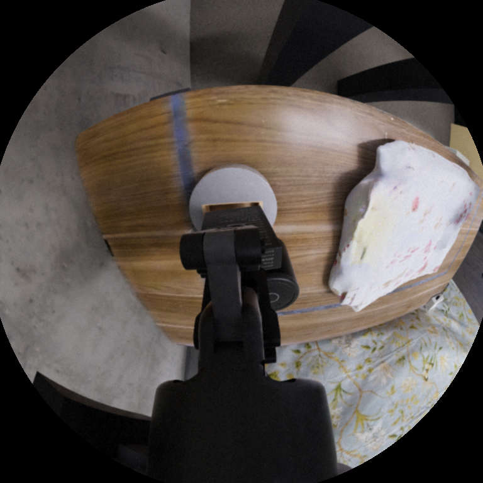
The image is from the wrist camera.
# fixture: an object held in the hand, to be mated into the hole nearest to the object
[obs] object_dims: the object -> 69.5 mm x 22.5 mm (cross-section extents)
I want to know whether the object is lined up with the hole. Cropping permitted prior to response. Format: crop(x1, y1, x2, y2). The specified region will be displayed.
crop(170, 160, 290, 280)
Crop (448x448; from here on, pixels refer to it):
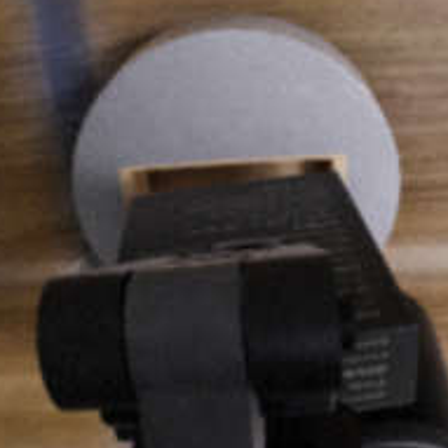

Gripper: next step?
Swing the object's tail end 5° left and 3° away from the camera, pivoting on its leading end. Move the object 2 mm left. Then slide it straight in.
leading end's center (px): [237, 212]
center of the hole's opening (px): [234, 194]
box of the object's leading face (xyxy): [129, 169, 340, 255]
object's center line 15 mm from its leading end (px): [240, 232]
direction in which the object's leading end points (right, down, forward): [-0.10, -0.54, 0.84]
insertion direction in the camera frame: [0.00, -0.57, 0.82]
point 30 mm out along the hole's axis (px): [230, 235]
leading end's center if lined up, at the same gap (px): [232, 212]
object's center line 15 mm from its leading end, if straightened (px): [235, 233]
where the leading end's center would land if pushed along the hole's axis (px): [239, 194]
